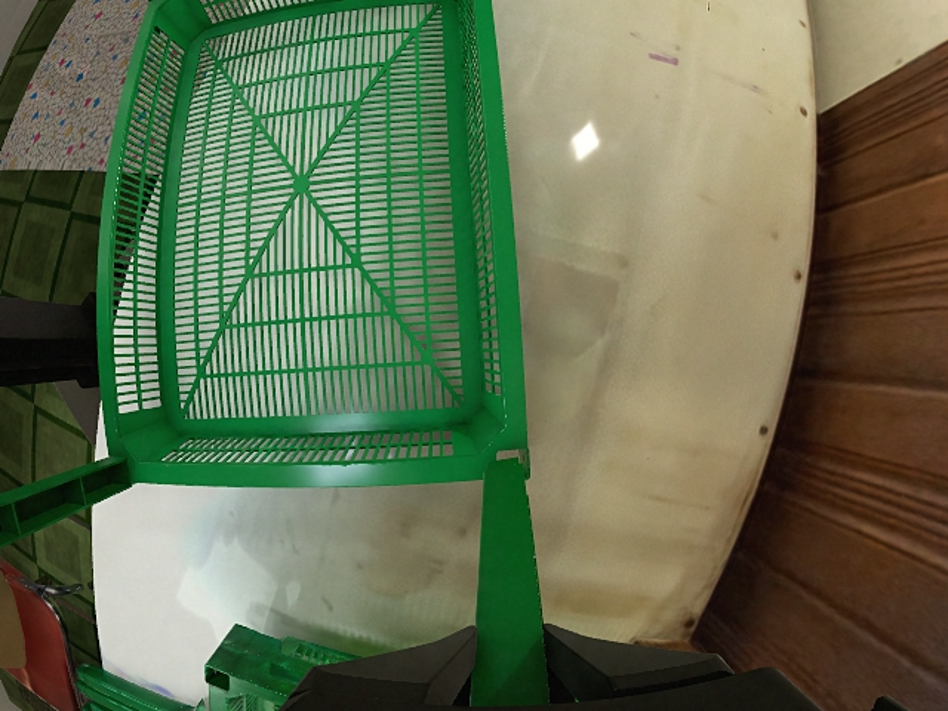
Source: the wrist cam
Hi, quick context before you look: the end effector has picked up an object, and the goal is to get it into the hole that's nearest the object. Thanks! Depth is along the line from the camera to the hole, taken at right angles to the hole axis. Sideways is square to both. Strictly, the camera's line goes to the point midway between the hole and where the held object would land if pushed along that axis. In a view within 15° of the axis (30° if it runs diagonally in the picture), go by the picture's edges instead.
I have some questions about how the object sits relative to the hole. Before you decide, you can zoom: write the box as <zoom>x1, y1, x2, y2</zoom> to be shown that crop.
<zoom>420, 400, 570, 550</zoom>
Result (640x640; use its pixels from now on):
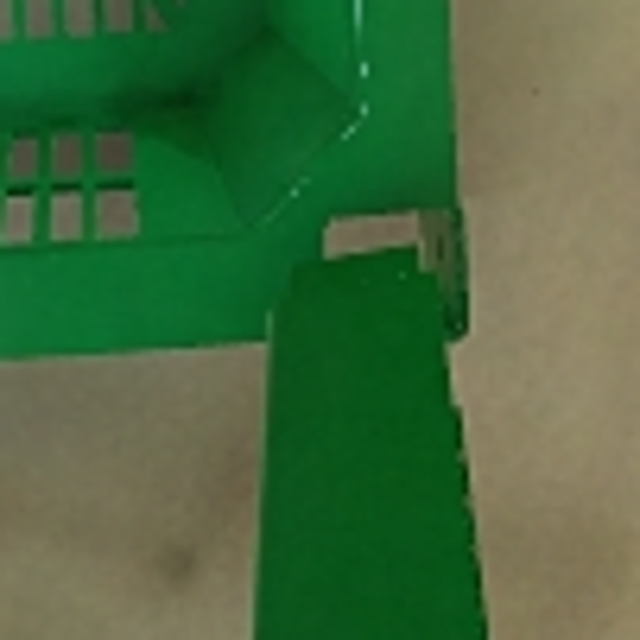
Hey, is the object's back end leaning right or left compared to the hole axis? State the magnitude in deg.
Left, 11°
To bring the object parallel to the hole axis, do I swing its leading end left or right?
Left
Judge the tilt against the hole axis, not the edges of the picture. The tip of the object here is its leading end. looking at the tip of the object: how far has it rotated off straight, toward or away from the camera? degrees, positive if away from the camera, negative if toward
-8°
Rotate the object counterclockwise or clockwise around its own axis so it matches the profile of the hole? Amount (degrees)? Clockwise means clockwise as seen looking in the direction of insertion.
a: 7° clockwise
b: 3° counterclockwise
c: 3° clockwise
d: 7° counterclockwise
a
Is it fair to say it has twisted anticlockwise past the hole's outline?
Yes
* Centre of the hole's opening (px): [391, 278]
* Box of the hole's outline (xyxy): [323, 208, 459, 346]
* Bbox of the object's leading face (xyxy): [284, 242, 438, 379]
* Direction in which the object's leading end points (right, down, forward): [0.04, -0.22, 0.97]
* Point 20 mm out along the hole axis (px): [417, 322]
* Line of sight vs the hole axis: 17°
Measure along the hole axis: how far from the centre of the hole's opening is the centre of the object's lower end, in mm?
Can't tell exactly at this size: probably 0 to 25 mm. A closer look would settle it.
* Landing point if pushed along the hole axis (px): [348, 283]
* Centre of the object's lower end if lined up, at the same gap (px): [408, 306]
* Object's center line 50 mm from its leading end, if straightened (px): [434, 458]
